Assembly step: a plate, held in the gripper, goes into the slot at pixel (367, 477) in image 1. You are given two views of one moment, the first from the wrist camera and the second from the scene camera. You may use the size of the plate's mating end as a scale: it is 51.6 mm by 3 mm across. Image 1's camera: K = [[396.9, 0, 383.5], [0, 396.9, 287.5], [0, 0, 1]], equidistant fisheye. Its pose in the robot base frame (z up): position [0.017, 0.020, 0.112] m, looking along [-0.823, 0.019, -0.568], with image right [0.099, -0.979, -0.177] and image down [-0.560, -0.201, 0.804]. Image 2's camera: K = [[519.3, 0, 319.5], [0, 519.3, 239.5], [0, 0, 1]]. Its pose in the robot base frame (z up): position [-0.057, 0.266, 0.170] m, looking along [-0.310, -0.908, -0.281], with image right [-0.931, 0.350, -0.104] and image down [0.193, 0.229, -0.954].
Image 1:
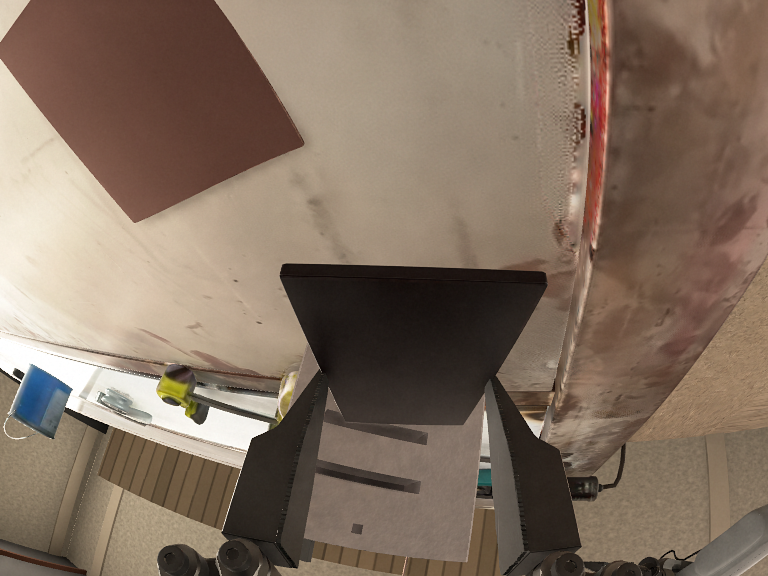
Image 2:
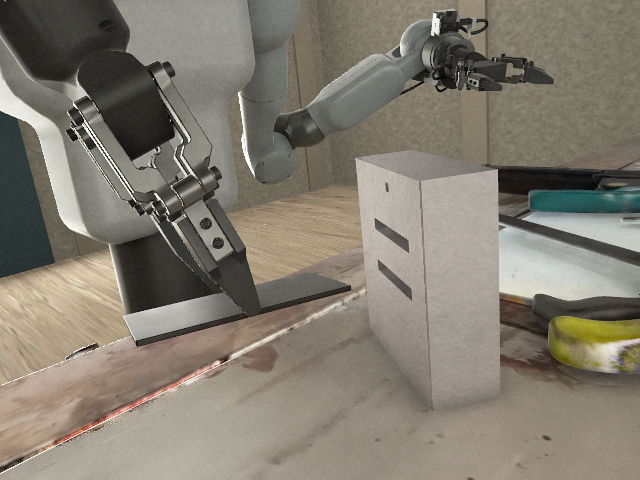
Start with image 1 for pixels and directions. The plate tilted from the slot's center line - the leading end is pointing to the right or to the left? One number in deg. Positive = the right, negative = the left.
15
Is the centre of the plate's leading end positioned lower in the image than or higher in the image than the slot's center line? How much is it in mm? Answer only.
higher, 21.6 mm
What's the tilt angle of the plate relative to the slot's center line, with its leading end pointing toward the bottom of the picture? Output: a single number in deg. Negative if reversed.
1
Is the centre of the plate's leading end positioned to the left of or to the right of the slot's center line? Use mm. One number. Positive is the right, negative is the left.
8.6
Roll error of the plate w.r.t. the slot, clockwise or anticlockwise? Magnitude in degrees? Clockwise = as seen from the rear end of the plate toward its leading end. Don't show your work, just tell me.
anticlockwise, 7°
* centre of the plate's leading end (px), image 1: (404, 421)
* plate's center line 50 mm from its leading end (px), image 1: (407, 383)
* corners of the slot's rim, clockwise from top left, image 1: (314, 458), (421, 481), (419, 494), (310, 471)
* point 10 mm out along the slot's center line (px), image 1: (371, 475)
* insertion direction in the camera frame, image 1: [-0.24, 0.53, 0.82]
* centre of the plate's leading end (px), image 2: (329, 280)
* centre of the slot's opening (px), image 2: (390, 234)
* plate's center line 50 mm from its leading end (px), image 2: (246, 300)
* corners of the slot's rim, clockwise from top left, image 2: (374, 217), (408, 240), (409, 253), (375, 228)
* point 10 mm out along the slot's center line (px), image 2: (373, 236)
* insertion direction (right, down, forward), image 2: [0.97, -0.16, 0.18]
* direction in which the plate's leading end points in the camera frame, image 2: [0.88, -0.18, 0.43]
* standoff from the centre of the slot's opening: 36.8 mm
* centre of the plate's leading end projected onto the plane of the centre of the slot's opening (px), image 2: (390, 269)
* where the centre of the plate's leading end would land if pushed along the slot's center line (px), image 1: (384, 437)
